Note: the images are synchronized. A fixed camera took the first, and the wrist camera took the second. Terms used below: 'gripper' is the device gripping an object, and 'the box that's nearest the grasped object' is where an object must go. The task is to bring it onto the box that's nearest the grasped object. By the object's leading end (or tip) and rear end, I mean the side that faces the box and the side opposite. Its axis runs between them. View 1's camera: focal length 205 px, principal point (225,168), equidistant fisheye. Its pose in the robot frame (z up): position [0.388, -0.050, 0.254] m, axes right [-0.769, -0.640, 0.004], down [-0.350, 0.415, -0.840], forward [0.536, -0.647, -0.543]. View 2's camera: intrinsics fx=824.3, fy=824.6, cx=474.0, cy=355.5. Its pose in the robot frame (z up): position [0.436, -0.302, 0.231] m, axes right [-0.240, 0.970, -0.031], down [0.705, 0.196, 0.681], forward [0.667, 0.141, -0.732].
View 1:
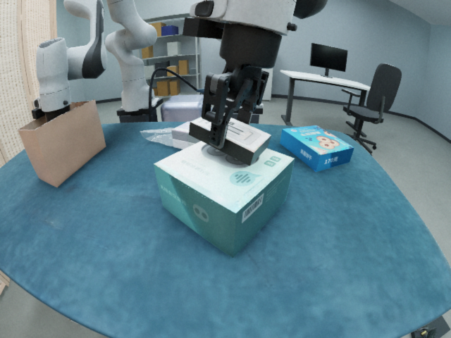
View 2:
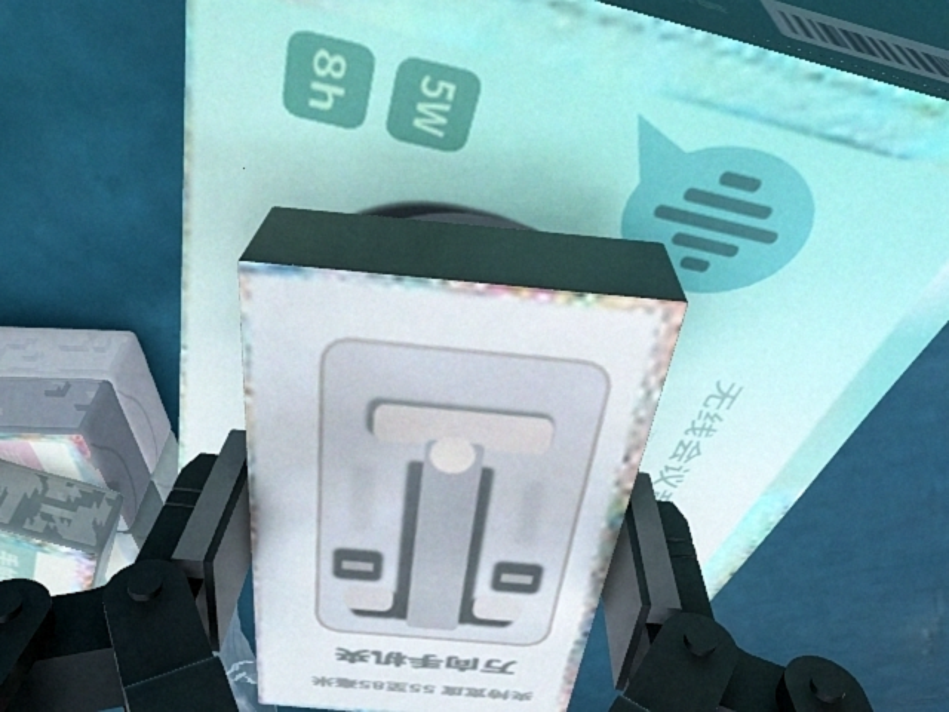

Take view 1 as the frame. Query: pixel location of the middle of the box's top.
(226,160)

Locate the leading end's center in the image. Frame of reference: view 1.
(228,140)

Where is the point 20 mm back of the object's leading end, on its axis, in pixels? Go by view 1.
(231,129)

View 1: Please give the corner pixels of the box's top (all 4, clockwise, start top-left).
(152,163), (220,131), (295,158), (236,214)

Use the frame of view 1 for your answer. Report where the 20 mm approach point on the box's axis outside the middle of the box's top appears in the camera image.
(226,149)

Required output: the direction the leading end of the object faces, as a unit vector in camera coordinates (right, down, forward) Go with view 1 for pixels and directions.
[-0.18, 0.78, 0.61]

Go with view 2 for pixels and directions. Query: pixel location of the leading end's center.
(442,462)

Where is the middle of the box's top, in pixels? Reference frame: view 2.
(536,370)

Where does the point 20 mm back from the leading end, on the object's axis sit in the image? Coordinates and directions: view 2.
(436,528)

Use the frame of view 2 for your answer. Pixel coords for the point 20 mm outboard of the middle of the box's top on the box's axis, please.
(538,435)

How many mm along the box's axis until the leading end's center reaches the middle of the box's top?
23.7 mm

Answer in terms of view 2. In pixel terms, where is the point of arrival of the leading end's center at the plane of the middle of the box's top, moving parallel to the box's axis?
(448,384)

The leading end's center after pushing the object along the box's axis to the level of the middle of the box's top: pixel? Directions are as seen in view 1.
(228,154)

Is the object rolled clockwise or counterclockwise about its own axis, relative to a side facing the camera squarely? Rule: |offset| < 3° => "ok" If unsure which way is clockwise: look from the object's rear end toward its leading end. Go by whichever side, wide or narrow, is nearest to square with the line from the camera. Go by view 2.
ok

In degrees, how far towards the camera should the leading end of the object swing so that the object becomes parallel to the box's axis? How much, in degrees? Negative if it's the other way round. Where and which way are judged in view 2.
11.2

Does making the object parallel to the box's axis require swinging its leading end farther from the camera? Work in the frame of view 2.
no

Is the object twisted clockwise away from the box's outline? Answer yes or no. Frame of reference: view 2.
No

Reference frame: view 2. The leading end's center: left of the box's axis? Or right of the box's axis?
left

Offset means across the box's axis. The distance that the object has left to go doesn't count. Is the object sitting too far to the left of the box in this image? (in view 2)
Yes

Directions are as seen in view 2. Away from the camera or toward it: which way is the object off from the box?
away
